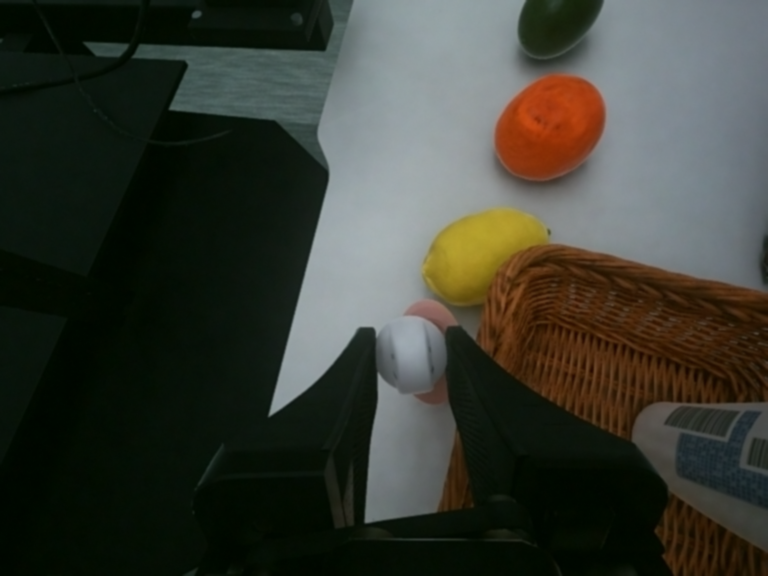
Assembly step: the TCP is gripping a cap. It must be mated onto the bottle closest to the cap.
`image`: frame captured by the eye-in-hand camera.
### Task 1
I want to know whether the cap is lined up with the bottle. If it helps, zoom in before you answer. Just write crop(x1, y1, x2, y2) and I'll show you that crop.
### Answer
crop(330, 300, 460, 430)
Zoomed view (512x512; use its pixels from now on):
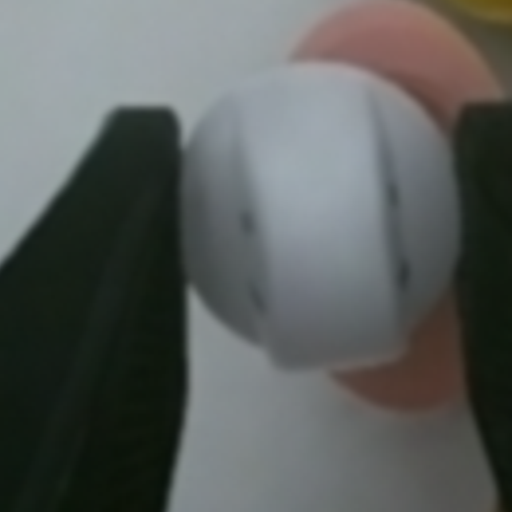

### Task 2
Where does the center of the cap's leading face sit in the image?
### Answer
(314, 200)

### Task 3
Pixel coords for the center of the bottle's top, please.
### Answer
(396, 145)

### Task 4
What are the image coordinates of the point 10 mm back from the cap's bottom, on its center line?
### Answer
(321, 232)

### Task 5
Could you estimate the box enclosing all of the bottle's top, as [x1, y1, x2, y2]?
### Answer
[306, 57, 487, 237]

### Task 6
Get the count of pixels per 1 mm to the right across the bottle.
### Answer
9.5

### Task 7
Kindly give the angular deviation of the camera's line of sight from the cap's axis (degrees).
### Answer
17

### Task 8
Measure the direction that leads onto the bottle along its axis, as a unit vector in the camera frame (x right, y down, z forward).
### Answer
[0.11, 0.28, 0.95]

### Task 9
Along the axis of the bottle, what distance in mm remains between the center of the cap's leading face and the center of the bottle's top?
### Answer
Can't tell exactly from nearly end-on: roughly 0 to 10 mm. A look from the side would help.

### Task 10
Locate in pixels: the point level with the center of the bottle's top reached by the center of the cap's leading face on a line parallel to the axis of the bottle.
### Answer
(316, 208)

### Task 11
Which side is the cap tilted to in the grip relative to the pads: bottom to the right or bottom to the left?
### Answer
Left

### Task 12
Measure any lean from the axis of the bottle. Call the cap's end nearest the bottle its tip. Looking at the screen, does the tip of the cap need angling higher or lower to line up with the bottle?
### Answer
Lower

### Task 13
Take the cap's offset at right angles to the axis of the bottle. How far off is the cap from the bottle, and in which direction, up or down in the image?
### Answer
6.5 mm down
